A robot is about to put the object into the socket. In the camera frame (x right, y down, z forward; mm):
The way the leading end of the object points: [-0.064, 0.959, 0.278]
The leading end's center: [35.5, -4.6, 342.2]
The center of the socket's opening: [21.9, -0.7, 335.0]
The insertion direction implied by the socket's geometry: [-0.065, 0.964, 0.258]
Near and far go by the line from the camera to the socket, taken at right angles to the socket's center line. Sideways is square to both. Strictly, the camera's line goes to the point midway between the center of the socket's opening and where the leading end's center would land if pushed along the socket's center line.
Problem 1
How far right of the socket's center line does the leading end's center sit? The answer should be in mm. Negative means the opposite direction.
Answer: +12.5
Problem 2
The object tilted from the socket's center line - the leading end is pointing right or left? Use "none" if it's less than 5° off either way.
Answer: none
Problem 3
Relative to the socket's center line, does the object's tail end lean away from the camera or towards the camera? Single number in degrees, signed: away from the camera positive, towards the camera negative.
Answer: -1
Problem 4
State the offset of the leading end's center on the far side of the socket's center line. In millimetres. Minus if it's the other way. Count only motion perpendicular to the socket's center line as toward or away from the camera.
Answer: +9.4
